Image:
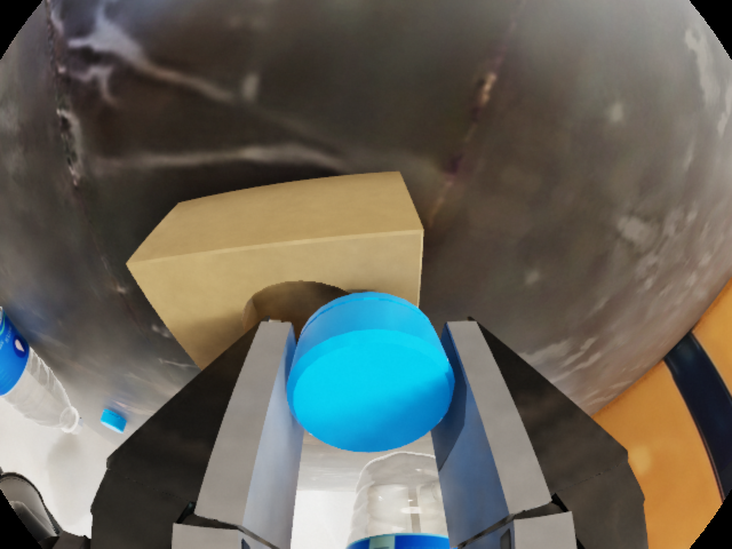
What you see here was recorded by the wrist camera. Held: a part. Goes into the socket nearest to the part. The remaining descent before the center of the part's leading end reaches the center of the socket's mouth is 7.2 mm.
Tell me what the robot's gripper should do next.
Swing the part's tail end 21° away from the viewer, pivoting on its leading end. Shift the part 13 mm to the left and 2 mm away from the viewer. Then guide it straight in.

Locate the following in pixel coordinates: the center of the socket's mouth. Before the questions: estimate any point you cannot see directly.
(308, 331)

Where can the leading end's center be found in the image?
(368, 355)

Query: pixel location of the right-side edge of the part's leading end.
(436, 356)

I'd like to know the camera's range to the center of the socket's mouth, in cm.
6.8 cm

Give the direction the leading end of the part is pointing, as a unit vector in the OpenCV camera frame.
[-0.04, -0.33, 0.94]

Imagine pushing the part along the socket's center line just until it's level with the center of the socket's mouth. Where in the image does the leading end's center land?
(366, 329)
